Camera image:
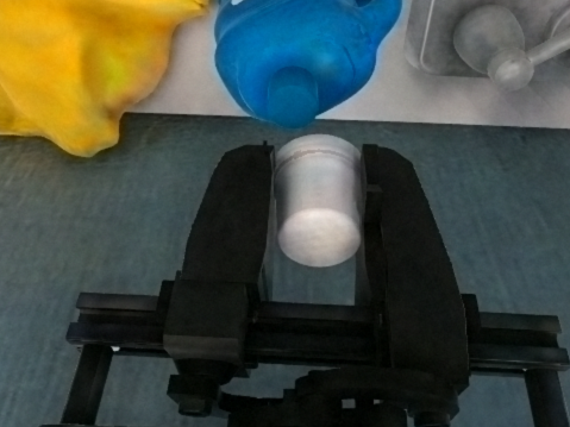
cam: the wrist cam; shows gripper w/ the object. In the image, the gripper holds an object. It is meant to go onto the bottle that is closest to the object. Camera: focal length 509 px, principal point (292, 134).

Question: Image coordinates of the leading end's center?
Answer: (318, 171)

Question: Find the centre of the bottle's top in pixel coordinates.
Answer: (292, 108)

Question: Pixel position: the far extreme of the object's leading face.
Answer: (318, 206)

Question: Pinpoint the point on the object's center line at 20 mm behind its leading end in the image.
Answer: (319, 227)

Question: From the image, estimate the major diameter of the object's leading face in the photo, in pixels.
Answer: 95 px

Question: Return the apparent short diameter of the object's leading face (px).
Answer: 73 px

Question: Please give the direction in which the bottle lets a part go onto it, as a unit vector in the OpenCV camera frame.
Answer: [0.00, -0.58, 0.82]

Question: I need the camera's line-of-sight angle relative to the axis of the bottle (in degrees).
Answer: 32 degrees

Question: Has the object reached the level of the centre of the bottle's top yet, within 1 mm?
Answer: no

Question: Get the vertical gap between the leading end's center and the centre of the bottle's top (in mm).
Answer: 24.6 mm

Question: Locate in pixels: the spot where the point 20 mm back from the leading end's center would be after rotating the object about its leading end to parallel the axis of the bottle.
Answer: (321, 227)

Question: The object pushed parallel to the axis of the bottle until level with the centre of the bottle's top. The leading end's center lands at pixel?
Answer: (315, 119)

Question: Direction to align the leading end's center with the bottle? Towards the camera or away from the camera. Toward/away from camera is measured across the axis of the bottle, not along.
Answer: towards

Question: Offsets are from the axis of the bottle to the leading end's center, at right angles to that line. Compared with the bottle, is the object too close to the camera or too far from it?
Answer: Too far

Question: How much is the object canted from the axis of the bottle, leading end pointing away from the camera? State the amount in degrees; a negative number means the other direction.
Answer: 0
